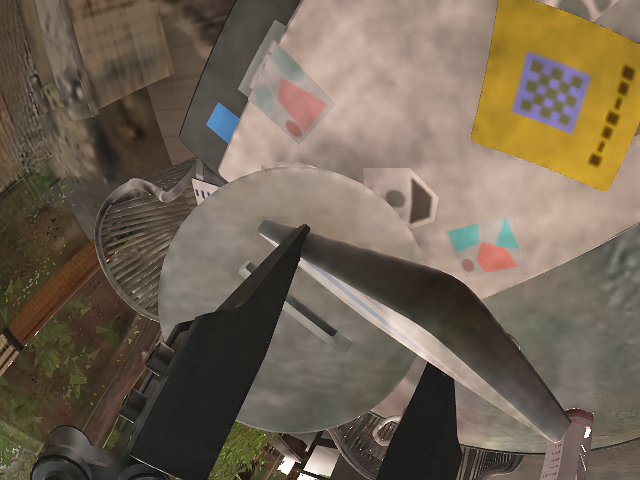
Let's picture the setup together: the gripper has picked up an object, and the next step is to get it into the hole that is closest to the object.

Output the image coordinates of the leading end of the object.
[316, 270]
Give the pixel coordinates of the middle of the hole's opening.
[296, 309]
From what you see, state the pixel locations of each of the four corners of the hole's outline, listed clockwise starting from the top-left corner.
[247, 259], [353, 343], [343, 355], [236, 271]
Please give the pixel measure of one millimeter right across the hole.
2.1
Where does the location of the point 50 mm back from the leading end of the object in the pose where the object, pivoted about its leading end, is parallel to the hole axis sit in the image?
[336, 281]
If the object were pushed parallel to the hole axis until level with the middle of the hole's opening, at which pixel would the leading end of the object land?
[313, 268]
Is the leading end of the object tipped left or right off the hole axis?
Left
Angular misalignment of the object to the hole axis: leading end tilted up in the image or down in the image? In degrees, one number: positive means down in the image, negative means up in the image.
-8
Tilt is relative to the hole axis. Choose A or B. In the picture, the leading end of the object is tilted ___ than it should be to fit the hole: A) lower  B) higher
B
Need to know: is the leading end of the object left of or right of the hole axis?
Right
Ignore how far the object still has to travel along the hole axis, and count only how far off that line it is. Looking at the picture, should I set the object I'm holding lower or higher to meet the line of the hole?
lower
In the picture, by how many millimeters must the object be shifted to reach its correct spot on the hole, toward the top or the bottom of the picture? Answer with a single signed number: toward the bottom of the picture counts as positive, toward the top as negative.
+19 mm
